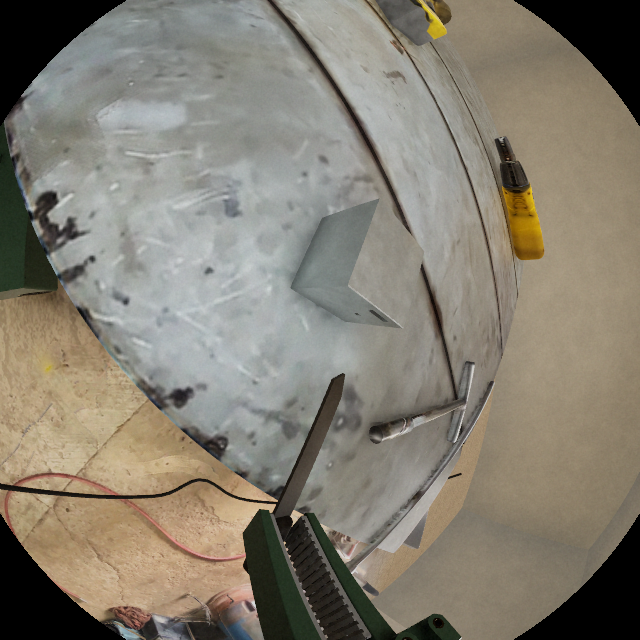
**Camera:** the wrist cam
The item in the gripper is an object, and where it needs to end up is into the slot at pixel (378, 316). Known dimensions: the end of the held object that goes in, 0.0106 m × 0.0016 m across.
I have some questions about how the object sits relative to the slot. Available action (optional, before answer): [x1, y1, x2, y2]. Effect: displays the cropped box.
[290, 240, 480, 430]
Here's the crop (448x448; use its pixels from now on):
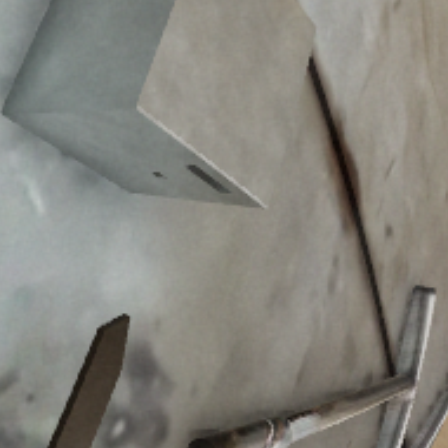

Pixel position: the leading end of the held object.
(124, 313)

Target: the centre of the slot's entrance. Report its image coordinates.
(207, 179)

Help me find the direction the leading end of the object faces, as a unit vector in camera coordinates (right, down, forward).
[0.37, -0.91, 0.18]

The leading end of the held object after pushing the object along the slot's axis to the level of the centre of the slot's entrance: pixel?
(173, 179)

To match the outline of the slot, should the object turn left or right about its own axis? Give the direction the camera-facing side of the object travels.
Left

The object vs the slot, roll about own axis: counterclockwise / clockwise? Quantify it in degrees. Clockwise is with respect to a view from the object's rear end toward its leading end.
Clockwise, 11 degrees

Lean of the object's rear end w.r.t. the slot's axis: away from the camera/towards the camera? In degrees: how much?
Away, 1 degree

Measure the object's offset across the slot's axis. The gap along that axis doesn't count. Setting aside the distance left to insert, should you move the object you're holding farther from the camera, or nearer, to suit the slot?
Nearer

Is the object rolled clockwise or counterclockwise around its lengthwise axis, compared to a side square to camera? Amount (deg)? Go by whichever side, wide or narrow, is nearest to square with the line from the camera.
Counterclockwise, 34 degrees
